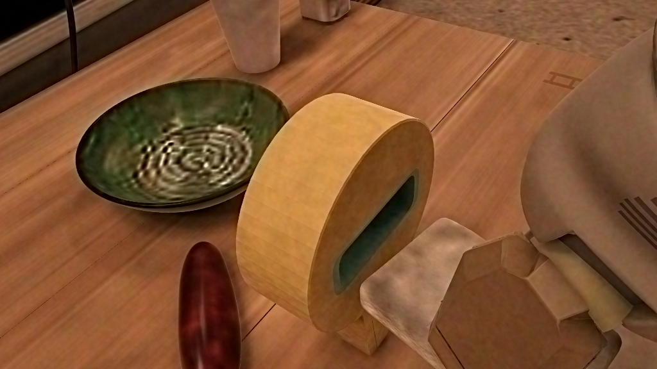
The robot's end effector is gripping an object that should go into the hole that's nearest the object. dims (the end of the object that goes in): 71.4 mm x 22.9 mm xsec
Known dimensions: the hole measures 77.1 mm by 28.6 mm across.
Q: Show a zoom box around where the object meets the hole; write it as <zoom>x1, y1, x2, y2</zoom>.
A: <zoom>290, 139, 520, 369</zoom>
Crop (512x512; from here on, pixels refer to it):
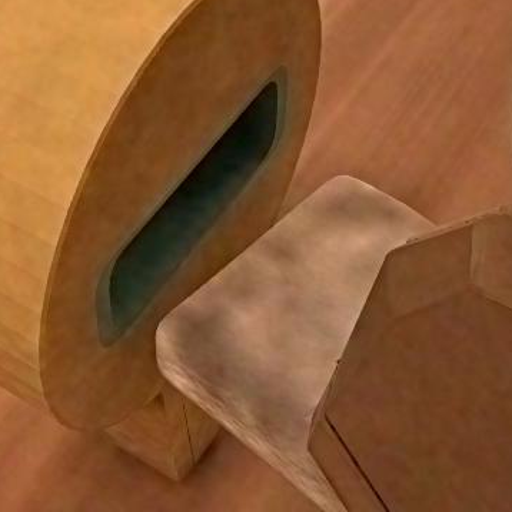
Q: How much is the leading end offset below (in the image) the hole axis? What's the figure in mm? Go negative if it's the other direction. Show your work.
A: Leading end at (248,261), hole at (199,200)
Gap along the axis ≈ 15.9 mm
Pushed straight in, it lands at (194,234)
Its miss has a component of 33.6 px toward the bottom of the picture
Scale that way ≈ 3.96 px/mm
Offset = 33.6 / 3.96 = 8.5 mm
So: 8.5
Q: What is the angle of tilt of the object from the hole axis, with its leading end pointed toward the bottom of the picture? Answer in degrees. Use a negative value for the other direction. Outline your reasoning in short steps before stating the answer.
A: Leading end at (248,261)
20 mm back along its center line: (311,308)
If it were straight, that would be at (320,296)
The difference has a component of 14.2 px toward the bottom of the picture
At about 4.18 px/mm, that's 14.2 / 4.18 = 3.4 mm
Its rear end leans asin(3.4 / 20) = 10° that way, so its leading end points toward the top of the picture
So: -10
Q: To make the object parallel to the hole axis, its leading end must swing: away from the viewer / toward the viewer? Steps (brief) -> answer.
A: If it were straight, the object would be seen about 72° from end-on
It's seen about 67° from end-on
Its rear end leans 72 - 67 = 5° toward the viewer, so its leading end points away from the viewer
So: toward
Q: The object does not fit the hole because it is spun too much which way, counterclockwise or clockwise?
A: counterclockwise
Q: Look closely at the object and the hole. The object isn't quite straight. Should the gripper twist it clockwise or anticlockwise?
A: clockwise
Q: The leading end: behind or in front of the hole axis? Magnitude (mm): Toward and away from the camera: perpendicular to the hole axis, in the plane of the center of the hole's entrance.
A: 6.8 mm behind
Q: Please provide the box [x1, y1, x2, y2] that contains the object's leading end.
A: [151, 174, 335, 357]
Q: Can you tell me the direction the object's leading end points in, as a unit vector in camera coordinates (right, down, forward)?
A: [-0.67, -0.48, 0.56]
